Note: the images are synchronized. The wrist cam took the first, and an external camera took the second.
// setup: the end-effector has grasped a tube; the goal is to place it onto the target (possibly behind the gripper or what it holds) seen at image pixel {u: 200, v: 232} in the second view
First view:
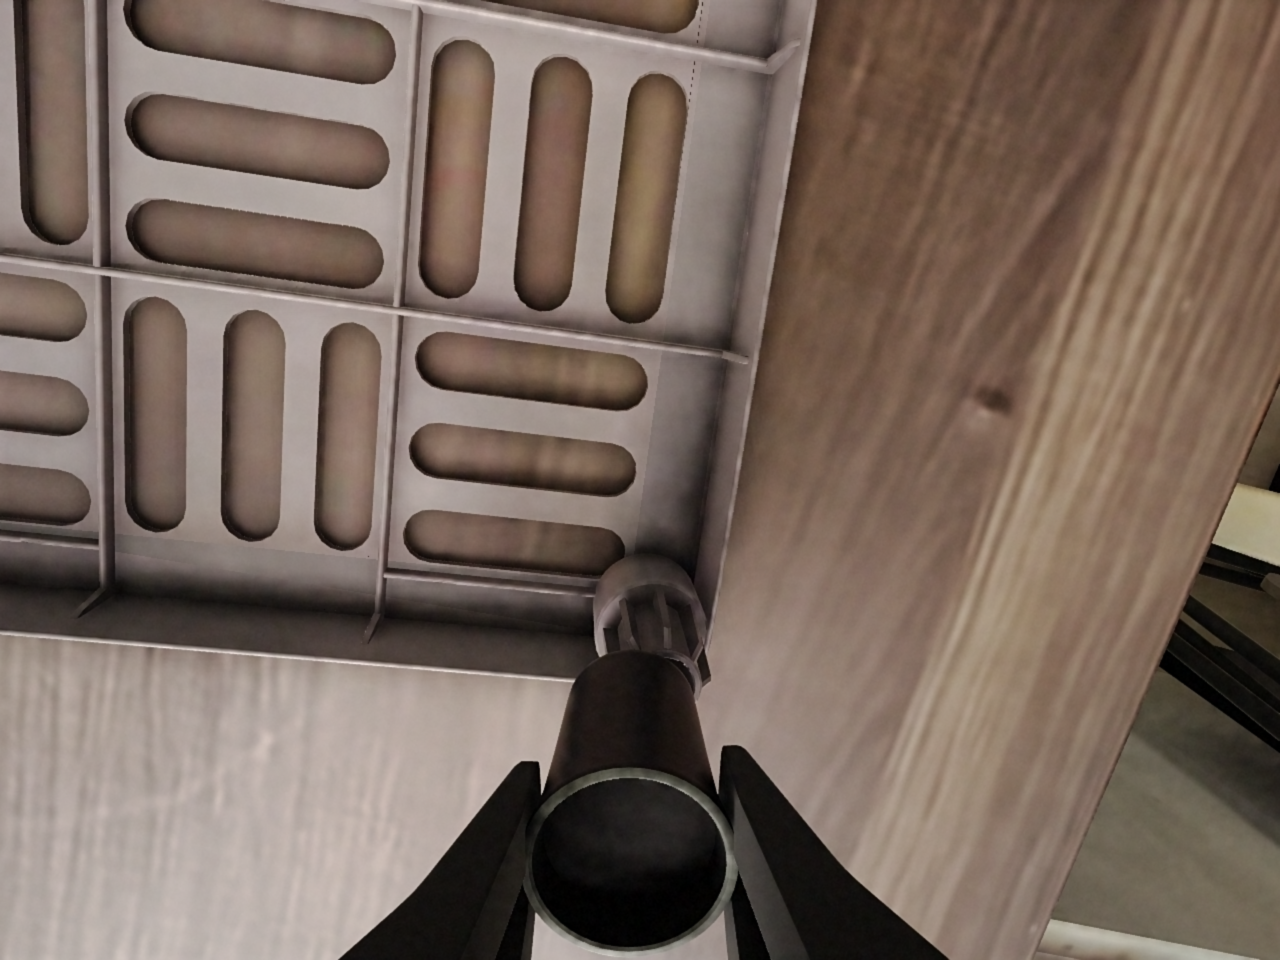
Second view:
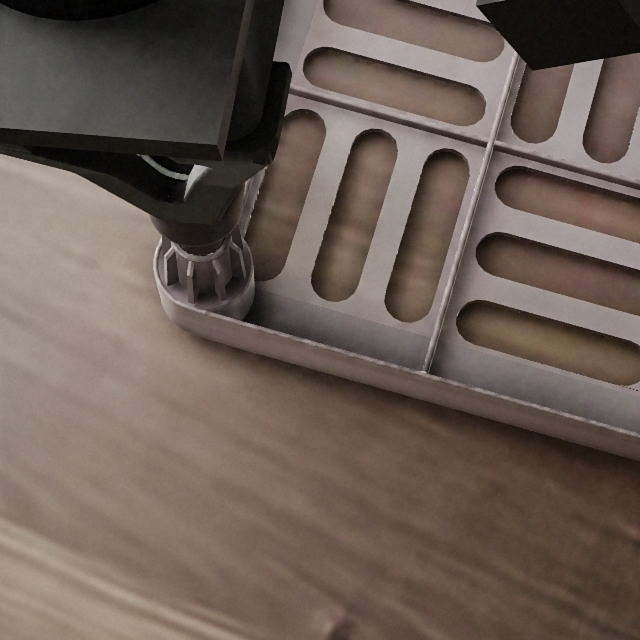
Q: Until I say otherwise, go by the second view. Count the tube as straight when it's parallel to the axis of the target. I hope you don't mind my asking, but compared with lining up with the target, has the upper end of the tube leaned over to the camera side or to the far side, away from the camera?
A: Far side
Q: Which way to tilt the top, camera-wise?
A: Toward the camera.
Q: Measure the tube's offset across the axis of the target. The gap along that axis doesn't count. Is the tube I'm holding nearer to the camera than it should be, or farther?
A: It's farther than it should be.
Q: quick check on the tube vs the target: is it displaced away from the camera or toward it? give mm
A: away from the camera, 6.1 mm
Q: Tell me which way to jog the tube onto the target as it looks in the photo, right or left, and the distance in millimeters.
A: Right, 1.0 millimeters
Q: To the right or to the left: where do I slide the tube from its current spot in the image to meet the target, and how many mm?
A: To the right, 1.0 mm
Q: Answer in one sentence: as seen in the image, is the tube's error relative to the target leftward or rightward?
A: Its error is leftward.
